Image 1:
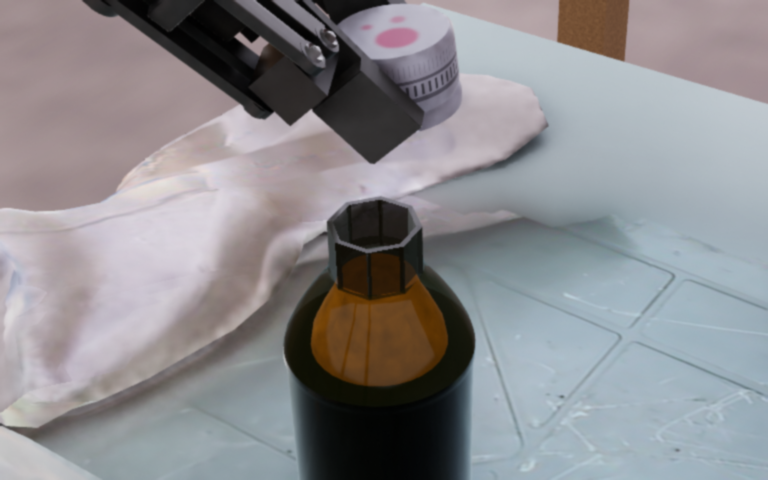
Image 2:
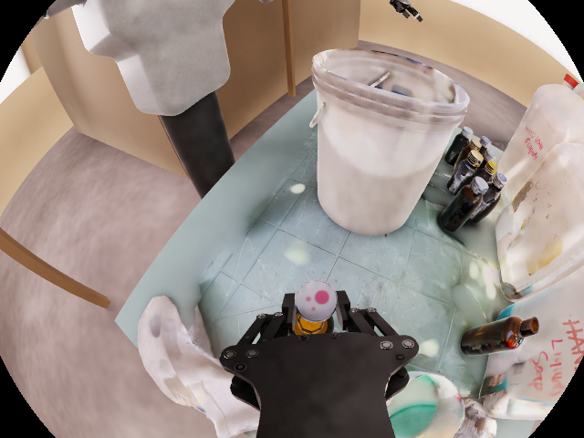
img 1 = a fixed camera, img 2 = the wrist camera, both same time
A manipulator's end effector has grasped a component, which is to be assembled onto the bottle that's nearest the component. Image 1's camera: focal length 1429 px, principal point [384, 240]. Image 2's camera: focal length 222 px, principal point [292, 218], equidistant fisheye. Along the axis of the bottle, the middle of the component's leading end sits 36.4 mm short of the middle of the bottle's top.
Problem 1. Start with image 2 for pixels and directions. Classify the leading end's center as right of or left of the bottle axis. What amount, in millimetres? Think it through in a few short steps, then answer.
Leading end at [315, 303], bottle at [311, 320]
Gap along the axis ≈ 36.4 mm
Pushed straight on, it lands at [313, 311]
Its miss has a component of 2.2 px right
Scale that way ≈ 1.14 px/mm
Offset = 2.2 / 1.14 = 1.9 mm
Final answer: Right, 1.9 mm
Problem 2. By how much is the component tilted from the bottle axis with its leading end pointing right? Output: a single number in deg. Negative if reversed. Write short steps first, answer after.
Leading end at [315, 303]
10 mm back along its center line: [316, 302]
If it were straight, that would be at [316, 300]
The difference has a component of 0.4 px left
At about 1.45 px/mm, that's 0.4 / 1.45 = 0.3 mm
Its top leans asin(0.3 / 10) = 2° that way, so its leading end points right
Final answer: 2
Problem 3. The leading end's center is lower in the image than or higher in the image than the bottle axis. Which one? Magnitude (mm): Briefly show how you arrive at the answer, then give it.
Leading end at [315, 303], bottle at [311, 320]
Gap along the axis ≈ 36.4 mm
Pushed straight on, it lands at [313, 311]
Its miss has a component of 8.1 px up in the image
Scale that way ≈ 1.09 px/mm
Offset = 8.1 / 1.09 = 7.4 mm
Final answer: Higher, 7.4 mm
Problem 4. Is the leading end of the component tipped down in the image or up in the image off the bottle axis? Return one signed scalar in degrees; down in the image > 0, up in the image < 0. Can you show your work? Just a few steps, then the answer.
Leading end at [315, 303]
10 mm back along its center line: [316, 302]
If it were straight, that would be at [316, 300]
The difference has a component of 1.3 px down in the image
At about 1.38 px/mm, that's 1.3 / 1.38 = 0.9 mm
Its top leans asin(0.9 / 10) = 5° that way, so its leading end points up in the image
Final answer: -5
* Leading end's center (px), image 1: [399, 102]
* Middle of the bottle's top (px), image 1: [373, 224]
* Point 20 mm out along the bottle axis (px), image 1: [370, 156]
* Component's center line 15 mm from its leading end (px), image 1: [391, 44]
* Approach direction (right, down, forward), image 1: [0.03, 0.80, 0.60]
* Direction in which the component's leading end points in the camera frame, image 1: [0.12, 0.81, 0.57]
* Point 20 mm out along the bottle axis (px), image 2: [312, 316]
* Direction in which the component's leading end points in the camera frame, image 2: [0.07, 0.47, 0.88]
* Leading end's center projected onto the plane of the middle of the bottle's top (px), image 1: [402, 230]
